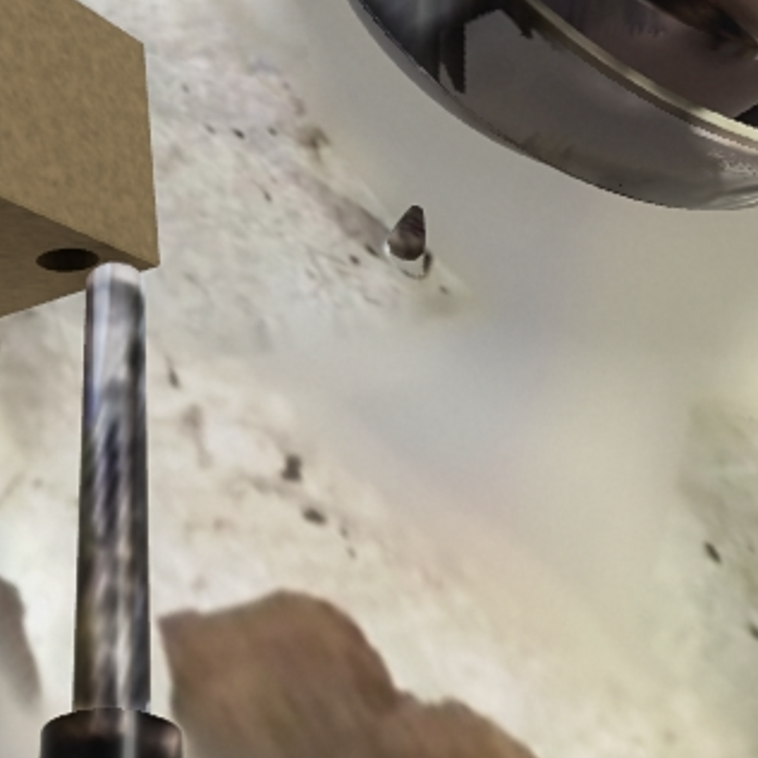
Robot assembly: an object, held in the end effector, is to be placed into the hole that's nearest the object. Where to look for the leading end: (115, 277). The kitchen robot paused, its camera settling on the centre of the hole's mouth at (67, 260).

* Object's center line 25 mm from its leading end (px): (114, 441)
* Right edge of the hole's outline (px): (99, 259)
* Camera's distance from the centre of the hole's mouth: 16.0 cm
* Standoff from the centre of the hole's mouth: 0.33 cm
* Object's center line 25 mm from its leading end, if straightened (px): (125, 466)
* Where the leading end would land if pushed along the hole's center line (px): (114, 254)
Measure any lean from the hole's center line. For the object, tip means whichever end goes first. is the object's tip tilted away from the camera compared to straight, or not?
yes
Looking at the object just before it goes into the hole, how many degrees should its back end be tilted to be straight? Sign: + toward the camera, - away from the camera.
-18°
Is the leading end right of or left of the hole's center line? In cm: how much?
0.65 cm right
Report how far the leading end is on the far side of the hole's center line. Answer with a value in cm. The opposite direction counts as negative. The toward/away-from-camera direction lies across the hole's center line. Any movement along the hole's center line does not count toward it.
-0.15
